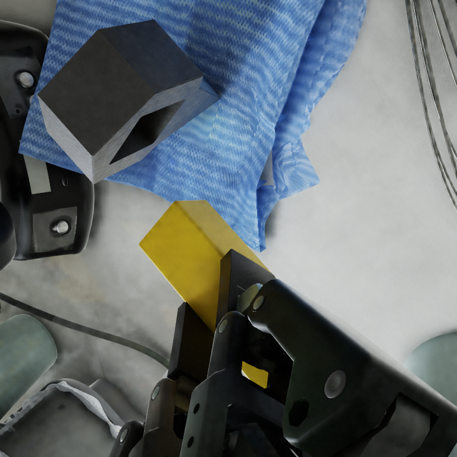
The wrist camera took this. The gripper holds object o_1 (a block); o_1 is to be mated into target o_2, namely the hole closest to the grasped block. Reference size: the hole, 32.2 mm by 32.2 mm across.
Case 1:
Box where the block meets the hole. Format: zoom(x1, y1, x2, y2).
zoom(20, 70, 280, 330)
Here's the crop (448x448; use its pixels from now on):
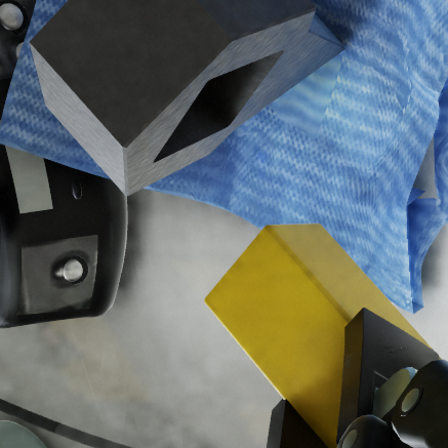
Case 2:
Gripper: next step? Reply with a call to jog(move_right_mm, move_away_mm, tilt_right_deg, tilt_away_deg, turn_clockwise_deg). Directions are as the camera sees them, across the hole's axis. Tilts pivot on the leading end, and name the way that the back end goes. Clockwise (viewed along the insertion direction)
jog(17.9, 1.2, 0, 14, -19)
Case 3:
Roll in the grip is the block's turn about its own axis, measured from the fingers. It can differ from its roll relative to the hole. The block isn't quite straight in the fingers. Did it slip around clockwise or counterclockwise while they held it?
It slipped around clockwise, 6 degrees.
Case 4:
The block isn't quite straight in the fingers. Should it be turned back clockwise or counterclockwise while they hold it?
It should be turned back counterclockwise, 6 degrees.
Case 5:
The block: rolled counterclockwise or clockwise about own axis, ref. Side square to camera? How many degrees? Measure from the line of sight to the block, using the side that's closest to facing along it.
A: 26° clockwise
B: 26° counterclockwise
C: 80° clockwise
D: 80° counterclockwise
B
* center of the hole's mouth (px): (219, 105)
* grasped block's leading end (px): (262, 259)
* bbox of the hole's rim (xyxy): [151, 48, 286, 164]
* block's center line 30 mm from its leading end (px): (338, 347)
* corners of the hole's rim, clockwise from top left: (207, 80), (286, 48), (228, 126), (151, 164)
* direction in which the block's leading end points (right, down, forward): [-0.64, -0.72, 0.26]
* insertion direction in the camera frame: [-0.67, -0.75, 0.02]
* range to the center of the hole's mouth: 22.7 cm
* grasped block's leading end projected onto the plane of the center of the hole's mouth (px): (165, 151)
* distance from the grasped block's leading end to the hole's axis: 0.0179 m
